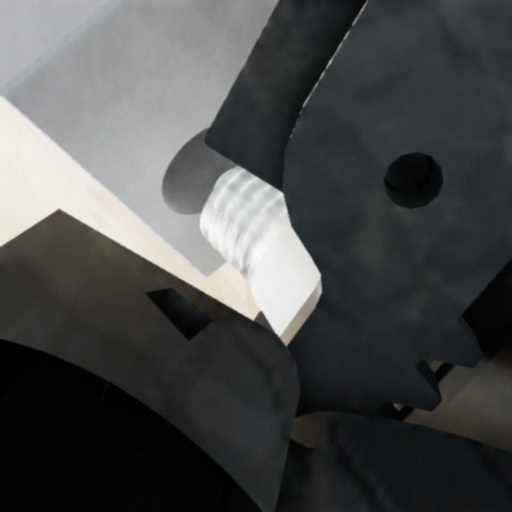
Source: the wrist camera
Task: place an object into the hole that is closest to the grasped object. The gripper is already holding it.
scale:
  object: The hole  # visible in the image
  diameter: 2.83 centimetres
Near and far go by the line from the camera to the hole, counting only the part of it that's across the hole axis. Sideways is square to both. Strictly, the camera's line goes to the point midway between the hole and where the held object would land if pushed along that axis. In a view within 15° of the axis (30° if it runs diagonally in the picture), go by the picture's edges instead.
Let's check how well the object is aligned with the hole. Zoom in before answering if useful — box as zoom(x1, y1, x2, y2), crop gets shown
zoom(80, 50, 350, 320)
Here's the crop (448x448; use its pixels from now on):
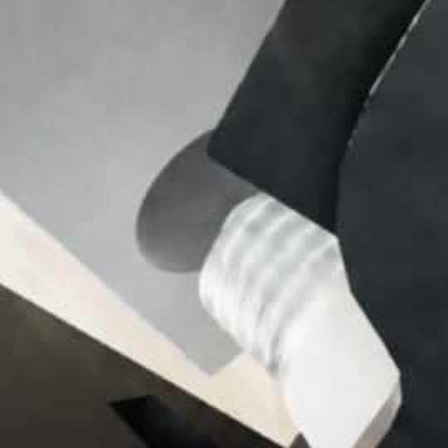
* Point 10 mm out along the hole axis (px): [262, 244]
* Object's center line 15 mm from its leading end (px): [306, 278]
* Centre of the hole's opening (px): [223, 199]
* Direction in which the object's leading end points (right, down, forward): [-0.65, -0.63, 0.43]
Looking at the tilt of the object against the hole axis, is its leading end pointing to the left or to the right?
Left
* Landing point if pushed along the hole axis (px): [235, 213]
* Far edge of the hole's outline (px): [257, 239]
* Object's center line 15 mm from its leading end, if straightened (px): [297, 285]
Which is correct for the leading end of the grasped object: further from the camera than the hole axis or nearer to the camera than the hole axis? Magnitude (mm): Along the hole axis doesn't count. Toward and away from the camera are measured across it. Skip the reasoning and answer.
5 mm further
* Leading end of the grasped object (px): [239, 217]
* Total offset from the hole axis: 5 mm
